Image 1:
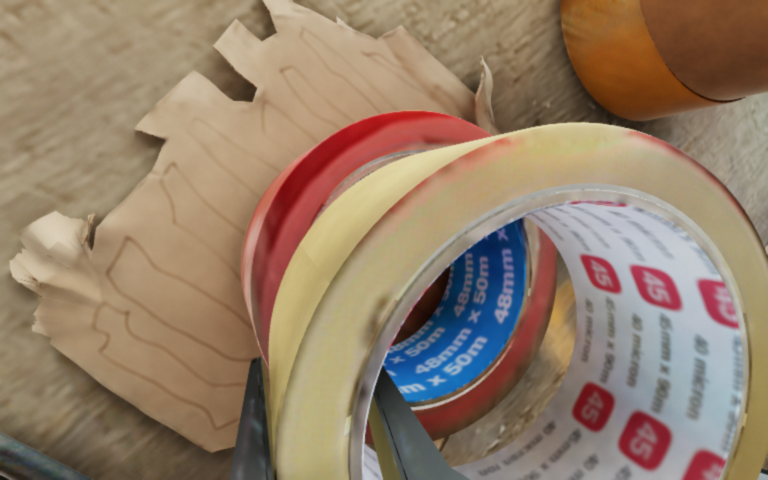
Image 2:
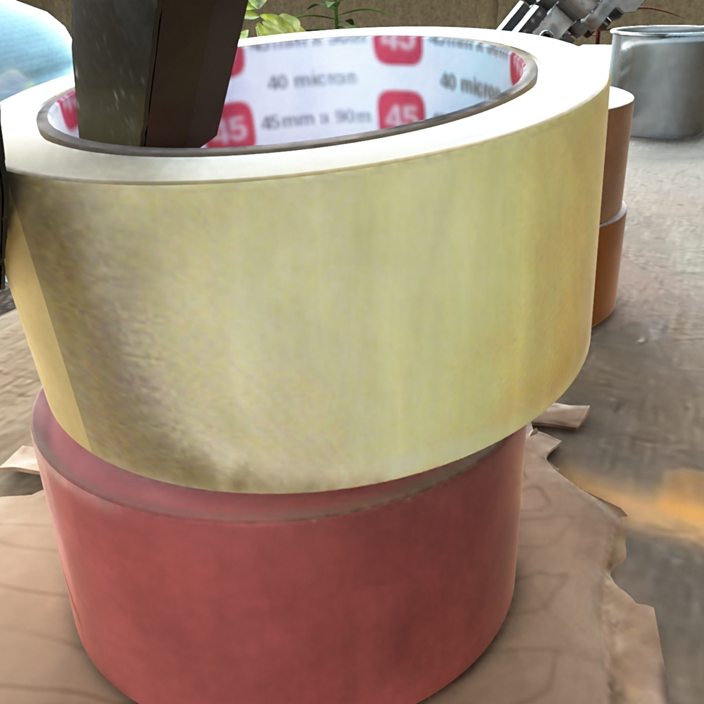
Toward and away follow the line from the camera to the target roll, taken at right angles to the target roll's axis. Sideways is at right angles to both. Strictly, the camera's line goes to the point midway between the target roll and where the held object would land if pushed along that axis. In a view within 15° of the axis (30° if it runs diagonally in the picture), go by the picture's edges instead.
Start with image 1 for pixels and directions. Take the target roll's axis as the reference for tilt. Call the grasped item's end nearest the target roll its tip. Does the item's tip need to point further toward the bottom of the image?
Yes

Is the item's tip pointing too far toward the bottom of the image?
No

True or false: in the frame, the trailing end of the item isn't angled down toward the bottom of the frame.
False

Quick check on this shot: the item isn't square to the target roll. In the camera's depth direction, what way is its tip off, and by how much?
Away from the camera, 3°

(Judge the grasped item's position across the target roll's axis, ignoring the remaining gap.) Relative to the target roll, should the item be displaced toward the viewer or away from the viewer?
Toward the viewer

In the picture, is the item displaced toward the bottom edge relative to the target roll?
Yes

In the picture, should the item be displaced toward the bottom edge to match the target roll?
No
